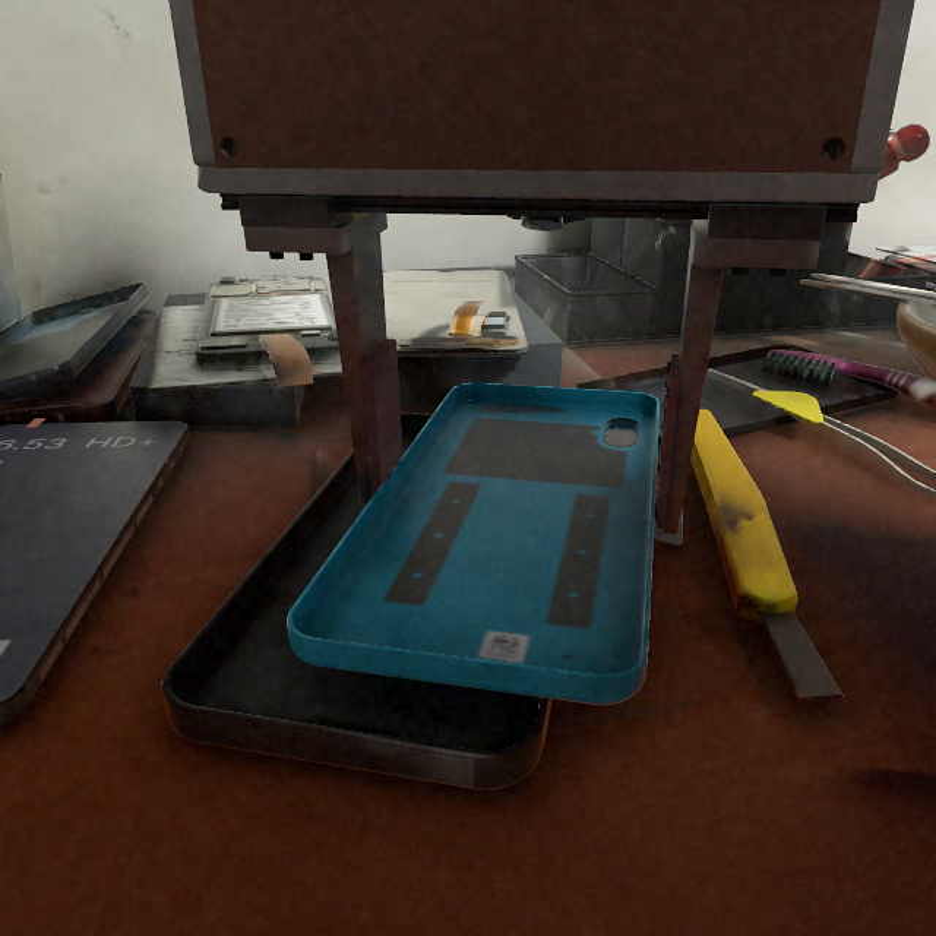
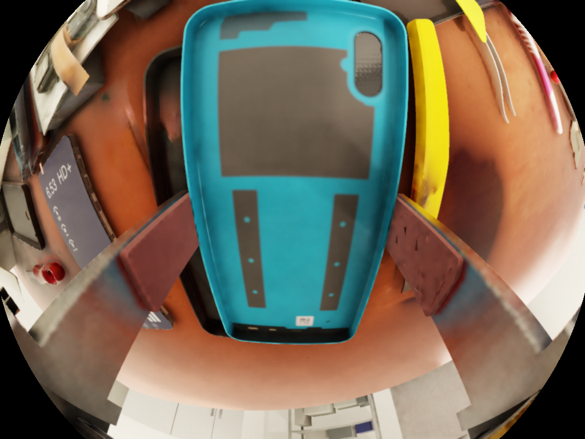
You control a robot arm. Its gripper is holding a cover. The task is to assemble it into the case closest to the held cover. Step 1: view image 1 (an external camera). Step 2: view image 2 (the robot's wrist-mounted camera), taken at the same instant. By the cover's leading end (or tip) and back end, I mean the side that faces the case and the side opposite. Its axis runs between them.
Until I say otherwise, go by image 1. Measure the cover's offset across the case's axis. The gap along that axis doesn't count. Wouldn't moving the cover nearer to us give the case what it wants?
Yes
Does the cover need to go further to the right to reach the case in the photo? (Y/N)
N
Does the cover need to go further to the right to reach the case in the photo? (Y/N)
N
